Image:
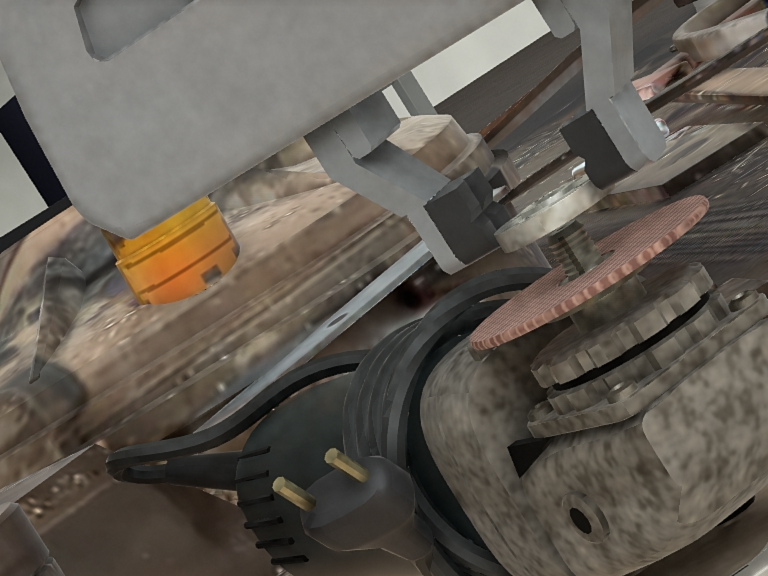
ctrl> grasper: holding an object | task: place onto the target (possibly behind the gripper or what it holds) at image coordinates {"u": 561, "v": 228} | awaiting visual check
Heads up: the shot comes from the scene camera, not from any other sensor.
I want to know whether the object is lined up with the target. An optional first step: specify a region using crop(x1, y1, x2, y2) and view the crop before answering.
crop(450, 150, 640, 340)
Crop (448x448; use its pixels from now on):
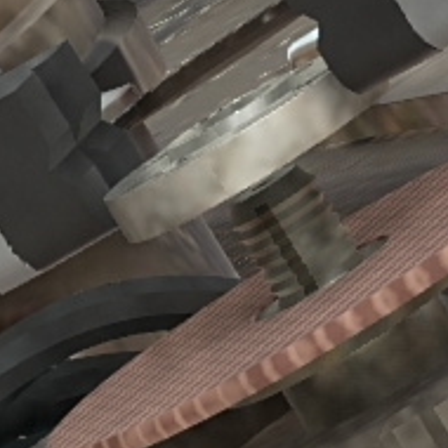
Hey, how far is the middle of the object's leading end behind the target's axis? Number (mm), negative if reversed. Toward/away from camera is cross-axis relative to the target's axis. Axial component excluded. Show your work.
Bottom at (259, 163), target at (262, 184)
Gap along the axis ≈ 1.6 mm
Pushed straight on, it lands at (268, 176)
Its miss has a component of 3.4 px away from the viewer
Scale that way ≈ 1.06 px/mm
Offset = 3.4 / 1.06 = 3.2 mm
=> 3.2
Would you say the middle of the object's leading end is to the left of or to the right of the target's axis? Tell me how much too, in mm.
0.9 mm right
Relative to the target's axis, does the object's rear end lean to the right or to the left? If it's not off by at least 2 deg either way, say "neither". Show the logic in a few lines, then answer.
Bottom at (259, 163)
10 mm back along its center line: (206, 76)
If it were straight, that would be at (206, 76)
The difference has a component of 0.5 px to the right
At about 10.23 px/mm, that's 0.5 / 10.23 = 0.0 mm
Its rear end leans asin(0.0 / 10) = 0° that way
=> neither
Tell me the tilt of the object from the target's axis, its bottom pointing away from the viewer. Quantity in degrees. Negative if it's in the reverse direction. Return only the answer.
0
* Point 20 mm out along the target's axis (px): (154, 10)
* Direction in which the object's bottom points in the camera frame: [0.53, 0.85, 0.08]
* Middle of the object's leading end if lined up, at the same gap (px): (253, 170)
